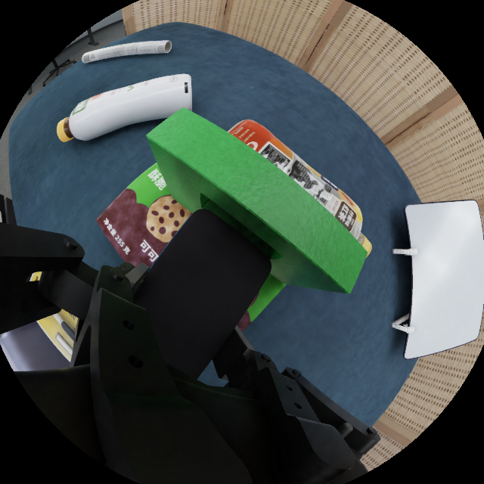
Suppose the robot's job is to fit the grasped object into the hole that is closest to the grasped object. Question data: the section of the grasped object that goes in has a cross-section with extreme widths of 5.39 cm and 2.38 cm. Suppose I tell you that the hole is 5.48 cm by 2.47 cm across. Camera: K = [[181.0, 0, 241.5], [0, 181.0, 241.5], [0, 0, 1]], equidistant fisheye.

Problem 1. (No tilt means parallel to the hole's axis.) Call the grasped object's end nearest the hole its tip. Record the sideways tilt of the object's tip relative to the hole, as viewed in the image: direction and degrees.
Left, 2°

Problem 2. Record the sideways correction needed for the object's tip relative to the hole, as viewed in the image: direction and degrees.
Right, 2°

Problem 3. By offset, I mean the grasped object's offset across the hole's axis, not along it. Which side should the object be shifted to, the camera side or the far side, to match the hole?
The camera side, 3.4 mm.
